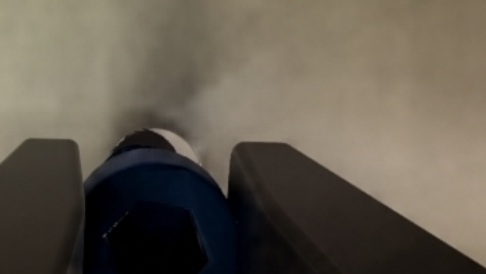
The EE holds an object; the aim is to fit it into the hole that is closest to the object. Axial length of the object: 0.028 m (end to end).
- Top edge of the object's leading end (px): (138, 143)
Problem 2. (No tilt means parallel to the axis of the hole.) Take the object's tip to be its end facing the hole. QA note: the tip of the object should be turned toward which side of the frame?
Left
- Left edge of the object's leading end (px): (94, 187)
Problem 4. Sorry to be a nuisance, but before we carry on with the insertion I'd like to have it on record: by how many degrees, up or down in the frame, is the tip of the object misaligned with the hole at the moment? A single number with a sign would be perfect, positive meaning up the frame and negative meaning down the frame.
+6°
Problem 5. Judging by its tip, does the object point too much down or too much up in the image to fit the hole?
up
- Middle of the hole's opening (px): (153, 177)
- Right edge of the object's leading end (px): (183, 188)
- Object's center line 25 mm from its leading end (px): (153, 240)
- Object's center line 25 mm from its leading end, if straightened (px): (172, 203)
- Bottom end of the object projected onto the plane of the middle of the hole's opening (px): (137, 187)
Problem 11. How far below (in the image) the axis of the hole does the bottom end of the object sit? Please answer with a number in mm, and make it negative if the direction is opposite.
1
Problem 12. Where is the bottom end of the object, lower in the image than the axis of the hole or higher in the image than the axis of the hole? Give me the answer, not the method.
Lower
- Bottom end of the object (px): (138, 187)
